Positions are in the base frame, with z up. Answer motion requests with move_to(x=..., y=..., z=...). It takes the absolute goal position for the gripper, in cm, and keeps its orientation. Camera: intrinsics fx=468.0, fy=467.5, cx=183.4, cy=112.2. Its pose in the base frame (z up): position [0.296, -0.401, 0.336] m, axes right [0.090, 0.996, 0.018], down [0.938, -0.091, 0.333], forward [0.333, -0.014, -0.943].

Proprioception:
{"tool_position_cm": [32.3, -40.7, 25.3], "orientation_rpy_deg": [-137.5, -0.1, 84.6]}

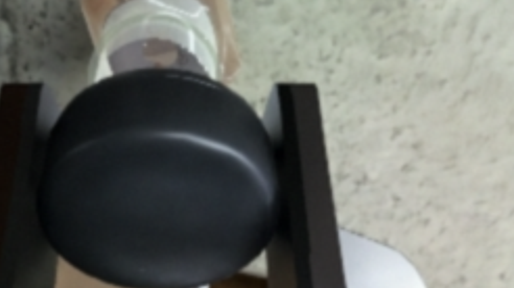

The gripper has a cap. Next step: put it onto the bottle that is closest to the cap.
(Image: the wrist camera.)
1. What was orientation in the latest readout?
[-137.5, -0.1, 84.6]

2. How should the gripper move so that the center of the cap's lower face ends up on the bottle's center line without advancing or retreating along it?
move_to(x=32.2, y=-41.0, z=25.3)

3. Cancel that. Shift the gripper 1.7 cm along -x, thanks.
move_to(x=30.6, y=-40.7, z=25.3)
